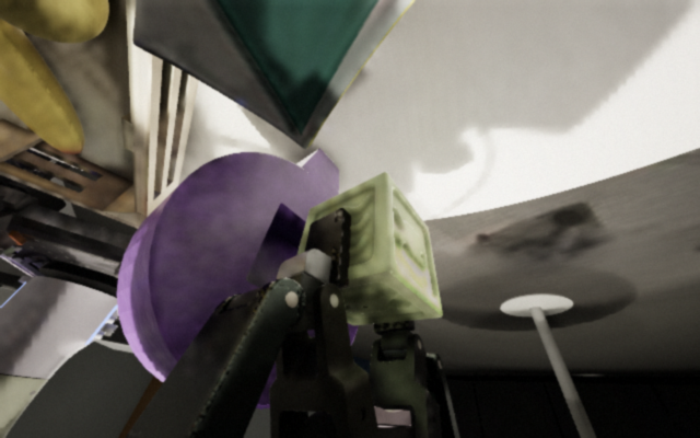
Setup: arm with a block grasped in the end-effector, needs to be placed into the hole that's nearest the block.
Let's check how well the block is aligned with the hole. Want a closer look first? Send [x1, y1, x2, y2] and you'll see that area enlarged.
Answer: [150, 100, 450, 400]
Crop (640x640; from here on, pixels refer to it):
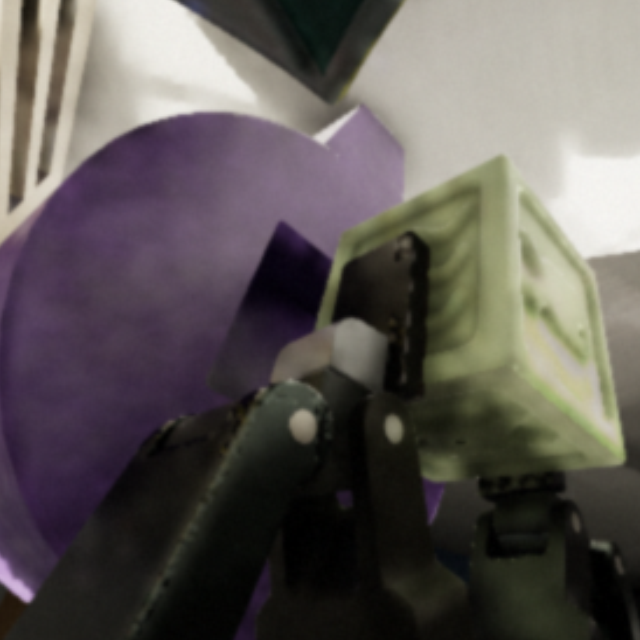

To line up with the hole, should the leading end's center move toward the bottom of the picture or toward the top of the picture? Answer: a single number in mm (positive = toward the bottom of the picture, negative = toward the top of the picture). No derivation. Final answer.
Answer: -10.3

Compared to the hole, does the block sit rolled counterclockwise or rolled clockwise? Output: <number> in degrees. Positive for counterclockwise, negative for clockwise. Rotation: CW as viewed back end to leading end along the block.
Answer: +2

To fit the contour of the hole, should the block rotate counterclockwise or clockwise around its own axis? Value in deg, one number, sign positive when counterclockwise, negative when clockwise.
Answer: -2

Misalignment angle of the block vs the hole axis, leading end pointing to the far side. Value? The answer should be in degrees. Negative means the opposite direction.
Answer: 0

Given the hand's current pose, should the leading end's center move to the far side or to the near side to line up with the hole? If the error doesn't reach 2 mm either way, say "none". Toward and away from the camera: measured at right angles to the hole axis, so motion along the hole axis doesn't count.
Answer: near side

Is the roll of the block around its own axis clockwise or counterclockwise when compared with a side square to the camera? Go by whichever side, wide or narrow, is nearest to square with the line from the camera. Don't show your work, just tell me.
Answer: clockwise
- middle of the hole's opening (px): (319, 338)
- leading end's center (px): (386, 356)
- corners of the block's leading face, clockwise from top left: (339, 231), (446, 319), (433, 484), (286, 417)
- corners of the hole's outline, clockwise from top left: (280, 218), (392, 309), (360, 463), (202, 385)
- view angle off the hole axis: 43°
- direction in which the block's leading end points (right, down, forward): [-0.80, 0.32, 0.51]
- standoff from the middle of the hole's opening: 19.5 mm
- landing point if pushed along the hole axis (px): (338, 369)
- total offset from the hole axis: 11.1 mm
